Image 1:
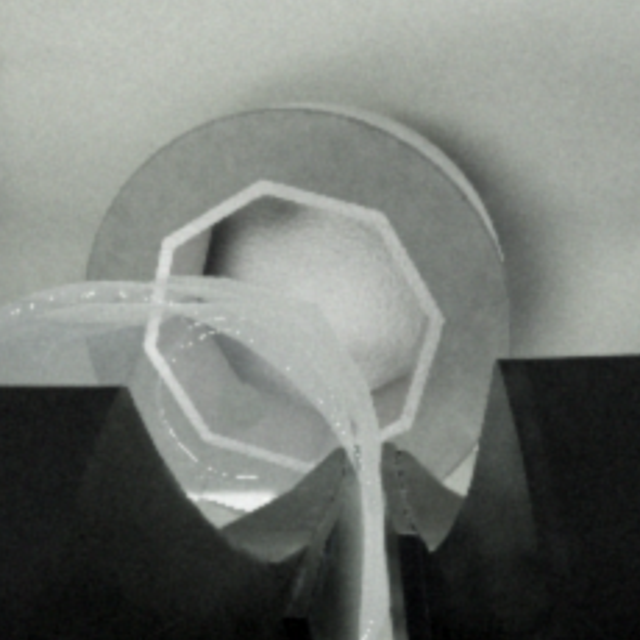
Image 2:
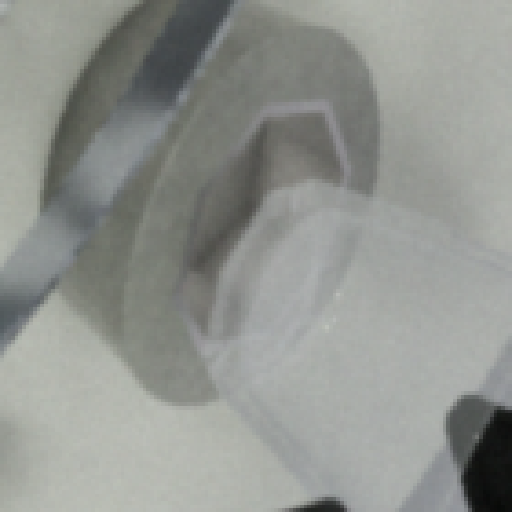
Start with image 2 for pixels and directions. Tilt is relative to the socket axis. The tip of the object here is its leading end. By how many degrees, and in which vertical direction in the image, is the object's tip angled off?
7° down

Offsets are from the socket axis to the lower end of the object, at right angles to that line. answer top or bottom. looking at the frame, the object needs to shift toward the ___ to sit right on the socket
top

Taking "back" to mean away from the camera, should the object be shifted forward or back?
back

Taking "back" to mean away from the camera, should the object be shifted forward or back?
back

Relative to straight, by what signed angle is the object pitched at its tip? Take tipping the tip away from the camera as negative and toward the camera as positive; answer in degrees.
+3°

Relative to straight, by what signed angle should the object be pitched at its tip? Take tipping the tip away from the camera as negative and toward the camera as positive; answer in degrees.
-3°

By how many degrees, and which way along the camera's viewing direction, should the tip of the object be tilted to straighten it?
3° away from the camera
